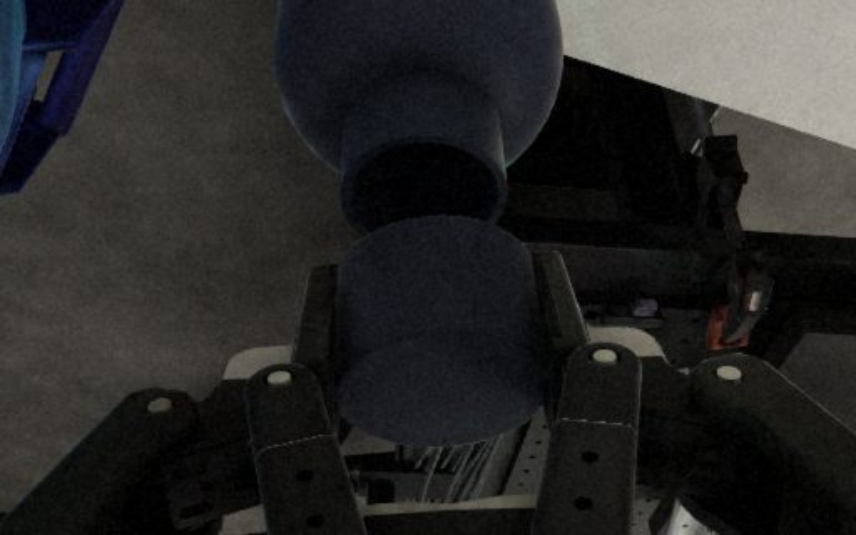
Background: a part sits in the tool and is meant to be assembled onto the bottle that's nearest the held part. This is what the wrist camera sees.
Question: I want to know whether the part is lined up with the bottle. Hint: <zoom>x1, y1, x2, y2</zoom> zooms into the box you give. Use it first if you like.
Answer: <zoom>300, 100, 670, 470</zoom>
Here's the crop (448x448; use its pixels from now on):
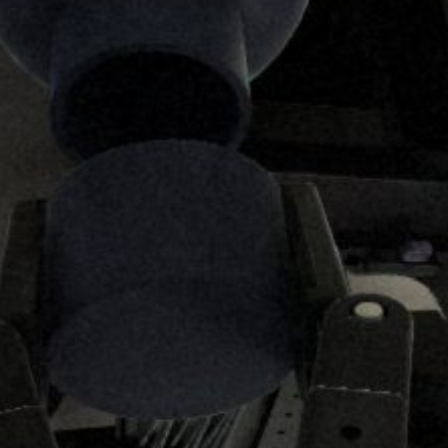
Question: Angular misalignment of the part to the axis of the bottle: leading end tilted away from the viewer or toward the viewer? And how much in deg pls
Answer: 0.7 degrees toward
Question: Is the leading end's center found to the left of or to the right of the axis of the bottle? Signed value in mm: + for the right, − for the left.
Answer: 1.6
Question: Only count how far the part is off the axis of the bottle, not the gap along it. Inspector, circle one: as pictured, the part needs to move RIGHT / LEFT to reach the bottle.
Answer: Left
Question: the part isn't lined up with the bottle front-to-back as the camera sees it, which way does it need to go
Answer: forward, toward the camera
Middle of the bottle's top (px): [150, 118]
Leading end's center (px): [164, 218]
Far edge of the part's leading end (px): [166, 288]
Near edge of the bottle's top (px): [147, 42]
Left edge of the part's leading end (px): [43, 225]
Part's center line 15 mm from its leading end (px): [169, 290]
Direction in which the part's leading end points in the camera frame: [-0.05, -0.77, 0.63]
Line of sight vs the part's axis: 51.6 degrees
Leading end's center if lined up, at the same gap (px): [153, 194]
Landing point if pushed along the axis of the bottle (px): [160, 143]
